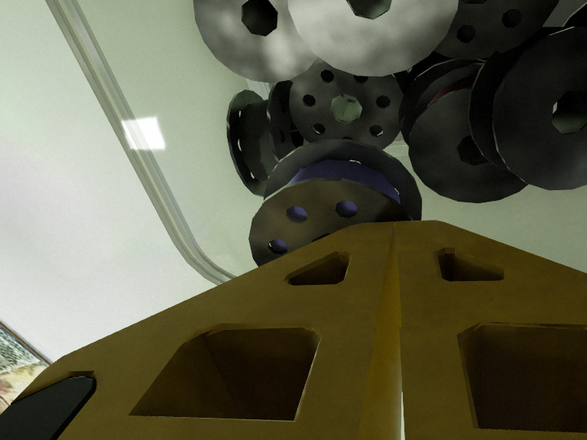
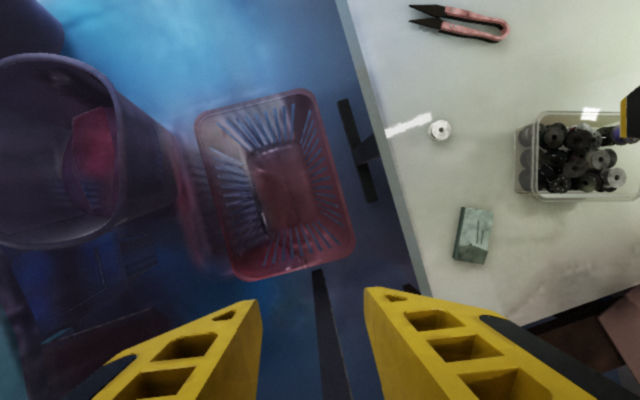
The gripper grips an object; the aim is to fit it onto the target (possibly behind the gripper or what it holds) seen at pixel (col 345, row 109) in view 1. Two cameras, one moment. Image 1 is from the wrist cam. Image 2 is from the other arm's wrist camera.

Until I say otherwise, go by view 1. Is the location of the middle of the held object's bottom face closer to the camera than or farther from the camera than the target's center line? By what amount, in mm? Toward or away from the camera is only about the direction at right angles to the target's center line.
3.0 mm closer
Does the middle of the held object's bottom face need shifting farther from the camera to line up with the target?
Yes
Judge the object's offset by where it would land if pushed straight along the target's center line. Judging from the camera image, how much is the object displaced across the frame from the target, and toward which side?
4.4 mm toward the right
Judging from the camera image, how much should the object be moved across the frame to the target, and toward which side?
4.4 mm toward the left
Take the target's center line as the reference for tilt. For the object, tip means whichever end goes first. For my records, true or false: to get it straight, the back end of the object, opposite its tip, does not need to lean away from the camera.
False
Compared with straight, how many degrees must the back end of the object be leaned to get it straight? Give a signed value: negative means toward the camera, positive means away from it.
+2°
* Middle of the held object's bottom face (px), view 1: [341, 207]
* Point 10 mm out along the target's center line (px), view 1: [334, 138]
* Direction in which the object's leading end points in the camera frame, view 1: [0.18, -0.63, 0.76]
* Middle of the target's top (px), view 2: [593, 140]
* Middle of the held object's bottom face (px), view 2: [621, 134]
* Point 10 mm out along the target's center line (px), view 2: [603, 138]
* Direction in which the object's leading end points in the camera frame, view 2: [0.02, -0.03, 1.00]
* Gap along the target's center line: 29.7 mm
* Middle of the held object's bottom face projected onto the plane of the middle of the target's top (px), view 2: [588, 140]
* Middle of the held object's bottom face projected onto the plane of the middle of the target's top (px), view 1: [374, 103]
